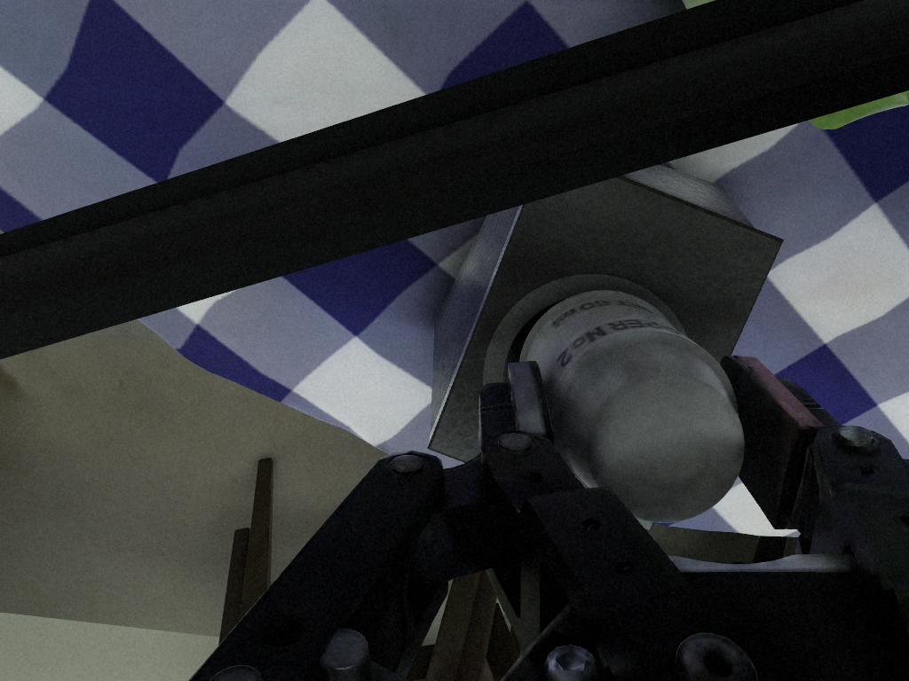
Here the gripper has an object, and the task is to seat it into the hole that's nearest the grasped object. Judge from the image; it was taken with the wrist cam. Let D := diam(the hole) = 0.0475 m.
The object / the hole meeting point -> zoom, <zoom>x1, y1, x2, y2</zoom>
<zoom>410, 200, 760, 550</zoom>
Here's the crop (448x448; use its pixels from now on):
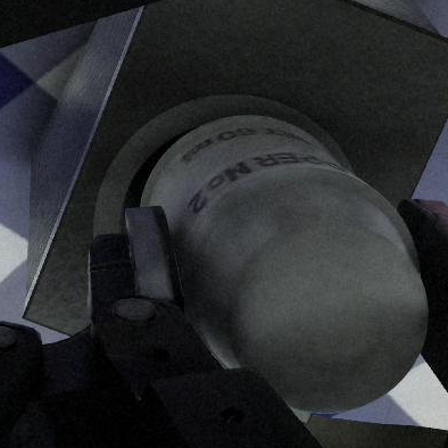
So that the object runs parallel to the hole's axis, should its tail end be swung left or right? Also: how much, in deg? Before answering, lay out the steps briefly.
Leading end at (244, 220)
50 mm back along its center line: (298, 285)
If it were straight, that would be at (297, 283)
The difference has a component of 1.1 px right
At about 6.18 px/mm, that's 1.1 / 6.18 = 0.2 mm
Its tail end leans asin(0.2 / 50) = 0° that way
So: 0°
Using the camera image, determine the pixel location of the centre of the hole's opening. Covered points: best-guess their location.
(228, 229)
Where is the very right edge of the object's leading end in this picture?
(351, 220)
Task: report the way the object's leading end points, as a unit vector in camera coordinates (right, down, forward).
[0.02, -0.17, 0.99]
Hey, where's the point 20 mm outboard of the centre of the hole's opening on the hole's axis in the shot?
(244, 251)
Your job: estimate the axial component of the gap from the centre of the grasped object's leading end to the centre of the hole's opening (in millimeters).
1.2 mm
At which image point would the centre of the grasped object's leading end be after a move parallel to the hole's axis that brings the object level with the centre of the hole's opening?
(243, 219)
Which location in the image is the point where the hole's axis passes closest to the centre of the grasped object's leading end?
(229, 230)
